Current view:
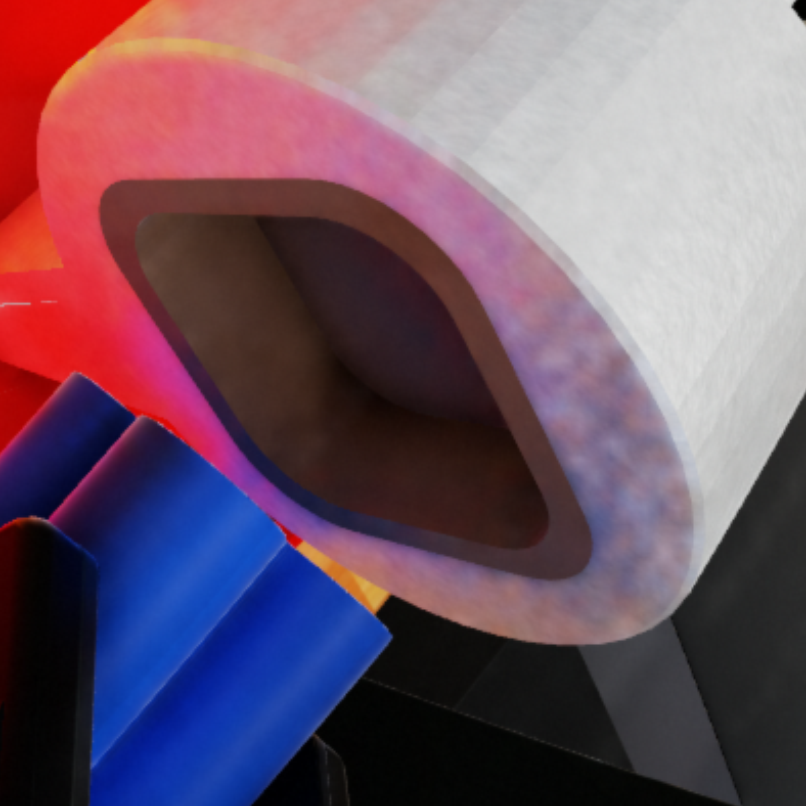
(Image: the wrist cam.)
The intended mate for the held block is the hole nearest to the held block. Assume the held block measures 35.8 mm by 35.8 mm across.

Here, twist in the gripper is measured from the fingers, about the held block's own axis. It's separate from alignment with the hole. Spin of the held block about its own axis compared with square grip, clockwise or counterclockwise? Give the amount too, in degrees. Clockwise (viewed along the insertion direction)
counterclockwise, 4 deg
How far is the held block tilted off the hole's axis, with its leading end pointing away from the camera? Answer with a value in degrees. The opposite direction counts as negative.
-16
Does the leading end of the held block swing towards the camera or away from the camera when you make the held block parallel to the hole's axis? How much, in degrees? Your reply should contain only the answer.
away, 16 deg
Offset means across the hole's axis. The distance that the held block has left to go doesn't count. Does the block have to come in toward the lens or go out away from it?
in
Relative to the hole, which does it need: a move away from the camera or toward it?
toward
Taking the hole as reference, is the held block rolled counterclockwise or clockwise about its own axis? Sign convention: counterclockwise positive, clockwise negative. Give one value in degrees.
4
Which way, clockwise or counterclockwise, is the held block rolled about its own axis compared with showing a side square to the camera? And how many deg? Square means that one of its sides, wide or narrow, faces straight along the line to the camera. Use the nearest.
clockwise, 33 deg
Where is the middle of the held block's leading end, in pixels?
(229, 502)
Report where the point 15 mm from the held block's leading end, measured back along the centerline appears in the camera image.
(133, 613)
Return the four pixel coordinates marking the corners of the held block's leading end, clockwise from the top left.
(52, 353), (195, 444), (422, 660), (253, 542)
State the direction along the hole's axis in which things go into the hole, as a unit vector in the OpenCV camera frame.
[0.60, -0.66, 0.46]
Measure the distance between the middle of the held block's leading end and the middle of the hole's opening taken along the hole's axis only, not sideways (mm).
7.4 mm
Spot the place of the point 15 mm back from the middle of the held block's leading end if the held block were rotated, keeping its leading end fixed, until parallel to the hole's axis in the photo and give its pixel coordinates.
(136, 610)
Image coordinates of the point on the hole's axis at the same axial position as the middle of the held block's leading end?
(284, 441)
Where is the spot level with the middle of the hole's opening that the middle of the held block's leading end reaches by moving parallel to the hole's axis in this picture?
(272, 452)
